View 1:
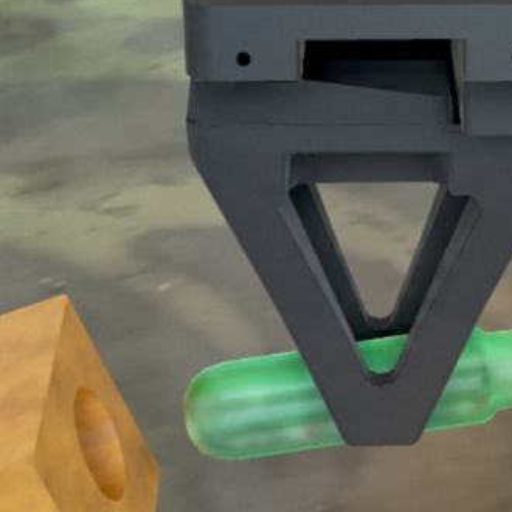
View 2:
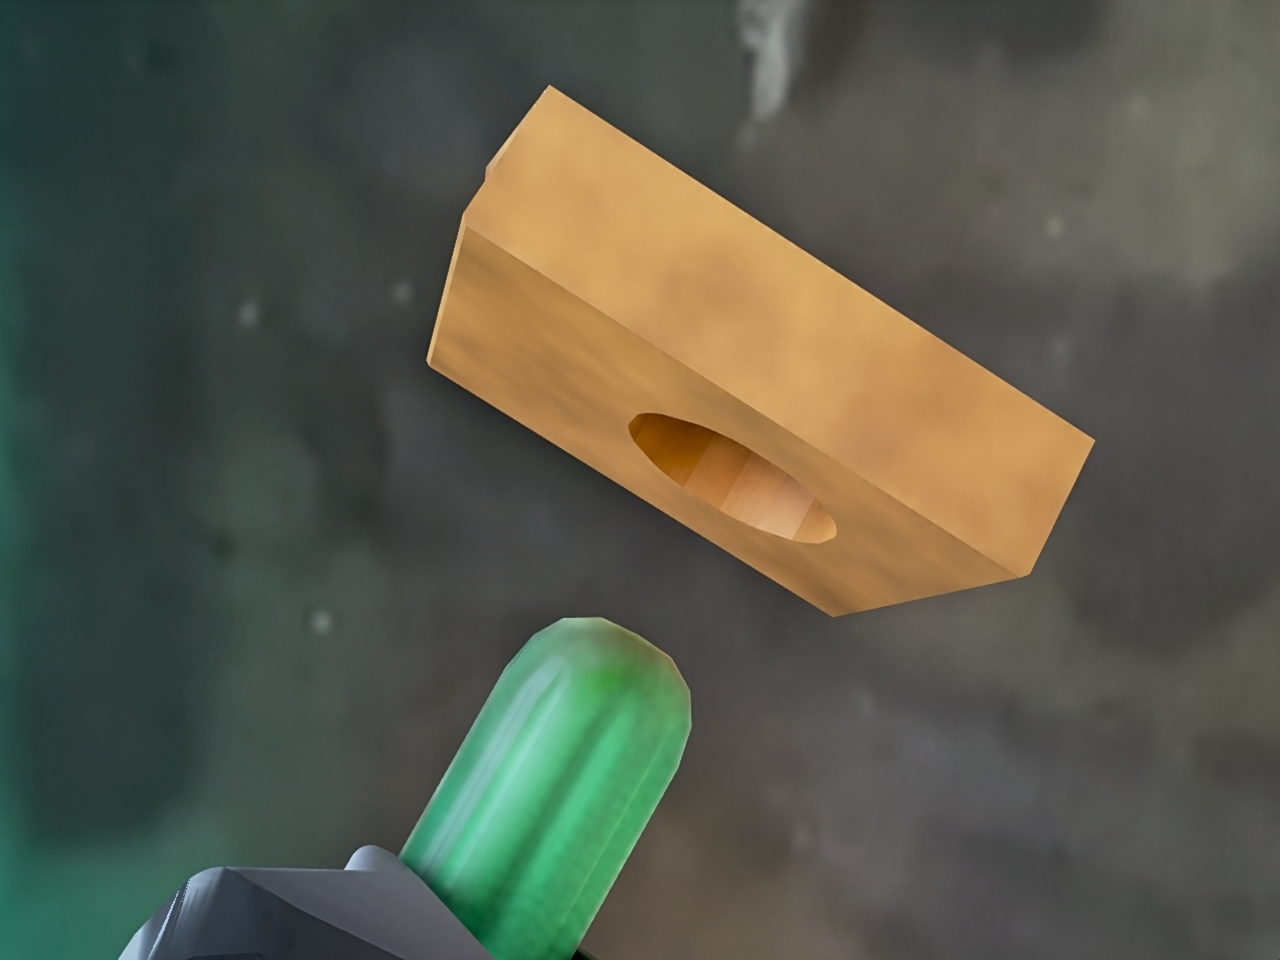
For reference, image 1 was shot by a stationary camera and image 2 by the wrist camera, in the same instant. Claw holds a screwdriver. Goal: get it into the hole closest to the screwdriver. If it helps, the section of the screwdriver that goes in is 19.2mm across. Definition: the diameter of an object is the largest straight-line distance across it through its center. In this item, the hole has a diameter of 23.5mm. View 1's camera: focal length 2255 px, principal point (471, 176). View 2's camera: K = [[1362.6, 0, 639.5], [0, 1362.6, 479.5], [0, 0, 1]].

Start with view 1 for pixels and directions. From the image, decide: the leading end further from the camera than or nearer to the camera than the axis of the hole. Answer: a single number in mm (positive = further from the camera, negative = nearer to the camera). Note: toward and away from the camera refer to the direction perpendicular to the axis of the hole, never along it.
-0.3
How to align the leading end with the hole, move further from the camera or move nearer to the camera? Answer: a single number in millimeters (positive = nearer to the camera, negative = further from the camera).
-0.3
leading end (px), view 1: (185, 417)
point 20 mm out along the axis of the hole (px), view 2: (633, 650)
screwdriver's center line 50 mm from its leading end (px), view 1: (435, 380)
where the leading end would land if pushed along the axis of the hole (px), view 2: (726, 478)
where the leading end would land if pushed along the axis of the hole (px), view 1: (100, 445)
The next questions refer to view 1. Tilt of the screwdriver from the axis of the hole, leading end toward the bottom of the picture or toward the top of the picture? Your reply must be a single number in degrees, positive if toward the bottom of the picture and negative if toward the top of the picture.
-9
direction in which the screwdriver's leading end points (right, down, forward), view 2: [0.49, -0.87, 0.04]
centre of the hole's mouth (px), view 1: (99, 443)
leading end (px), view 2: (637, 634)
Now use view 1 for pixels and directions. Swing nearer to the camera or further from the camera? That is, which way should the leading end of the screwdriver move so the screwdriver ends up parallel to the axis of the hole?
further
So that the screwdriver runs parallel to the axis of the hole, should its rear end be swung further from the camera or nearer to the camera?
nearer
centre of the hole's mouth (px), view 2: (730, 480)
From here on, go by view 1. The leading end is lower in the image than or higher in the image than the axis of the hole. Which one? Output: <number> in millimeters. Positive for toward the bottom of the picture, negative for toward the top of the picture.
0.3
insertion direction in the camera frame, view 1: [-0.94, 0.31, 0.13]
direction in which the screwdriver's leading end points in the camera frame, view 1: [-0.99, 0.15, -0.01]
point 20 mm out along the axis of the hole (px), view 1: (192, 413)
